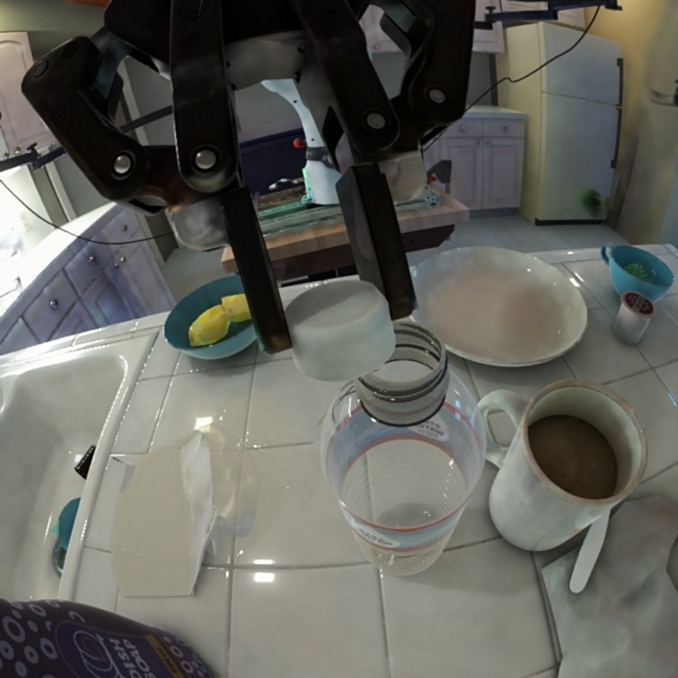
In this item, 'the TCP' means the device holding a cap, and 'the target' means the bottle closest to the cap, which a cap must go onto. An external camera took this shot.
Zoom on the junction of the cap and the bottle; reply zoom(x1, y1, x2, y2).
zoom(180, 150, 510, 480)
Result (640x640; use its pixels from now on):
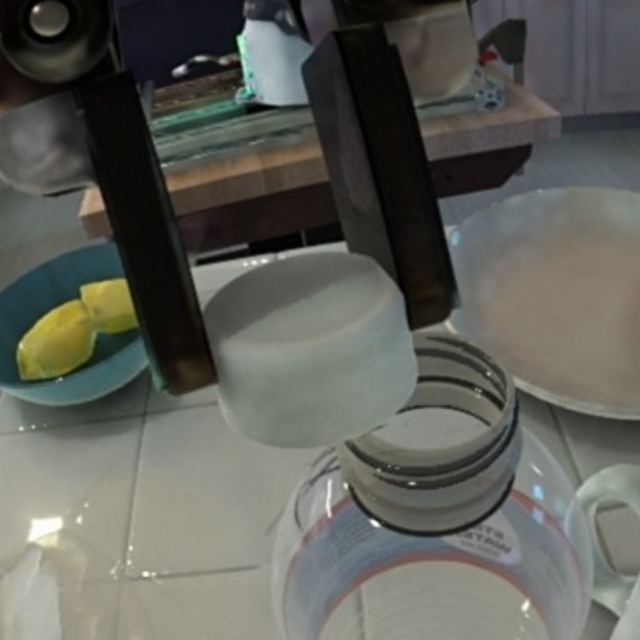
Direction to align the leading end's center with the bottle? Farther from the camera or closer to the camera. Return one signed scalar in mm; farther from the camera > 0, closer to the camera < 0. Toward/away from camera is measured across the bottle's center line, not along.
1.7
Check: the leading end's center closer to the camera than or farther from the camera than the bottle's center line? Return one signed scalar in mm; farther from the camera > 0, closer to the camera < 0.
-1.7
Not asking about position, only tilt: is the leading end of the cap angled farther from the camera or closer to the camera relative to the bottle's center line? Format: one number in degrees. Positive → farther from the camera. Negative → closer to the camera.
-7.5
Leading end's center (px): (318, 382)
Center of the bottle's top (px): (427, 386)
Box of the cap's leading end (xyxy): [222, 327, 417, 450]
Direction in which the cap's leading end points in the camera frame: [0.19, 0.81, 0.56]
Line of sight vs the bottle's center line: 45.3°
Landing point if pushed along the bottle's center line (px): (323, 408)
